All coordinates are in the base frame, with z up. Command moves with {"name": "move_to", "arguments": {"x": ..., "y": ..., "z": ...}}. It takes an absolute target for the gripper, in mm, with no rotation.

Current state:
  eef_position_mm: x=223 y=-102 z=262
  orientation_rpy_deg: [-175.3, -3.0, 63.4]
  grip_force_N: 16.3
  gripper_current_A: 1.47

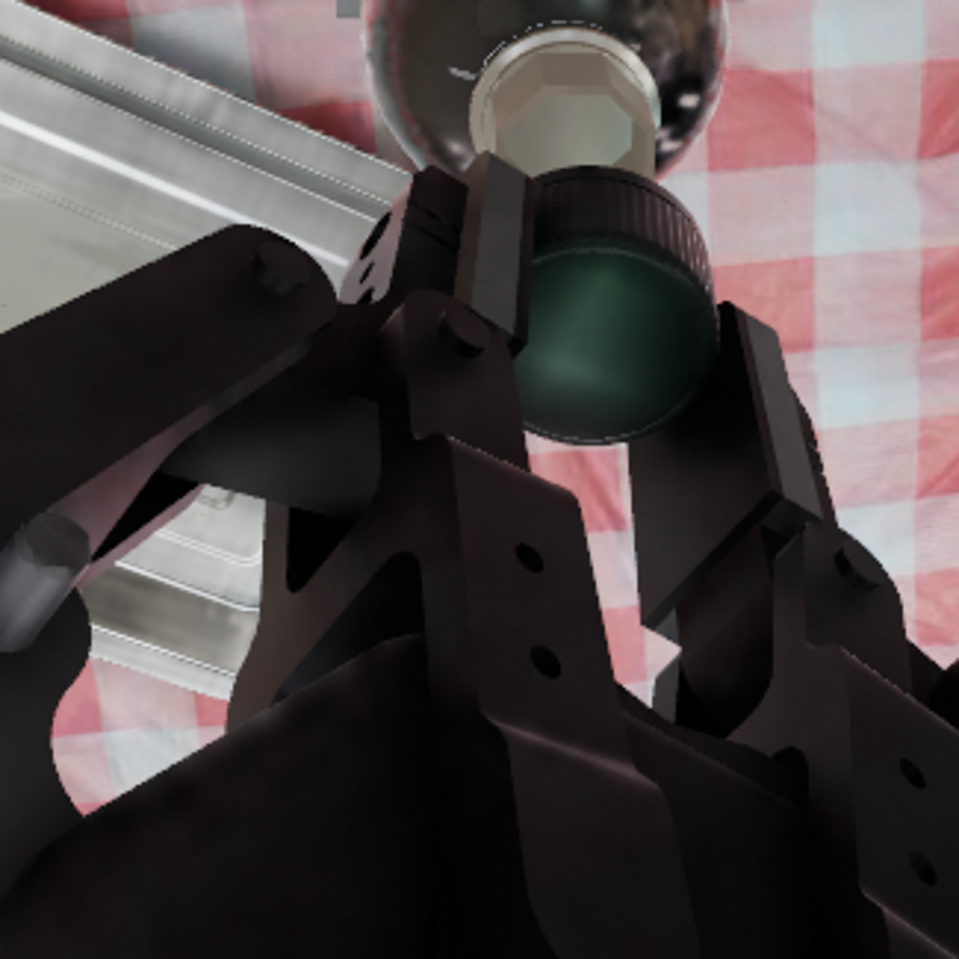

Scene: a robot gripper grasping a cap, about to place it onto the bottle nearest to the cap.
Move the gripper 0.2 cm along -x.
{"name": "move_to", "arguments": {"x": 221, "y": -102, "z": 262}}
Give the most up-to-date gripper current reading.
1.47 A
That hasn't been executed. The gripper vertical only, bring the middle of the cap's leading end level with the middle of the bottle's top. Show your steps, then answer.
Now at x=223 y=-102 z=262
Move by x=0 y=0 z=-29
x: 223 + 0 = 223
y: -102 + 0 = -102
z: 262 - 29 = 233
Answer: {"name": "move_to", "arguments": {"x": 223, "y": -102, "z": 233}}
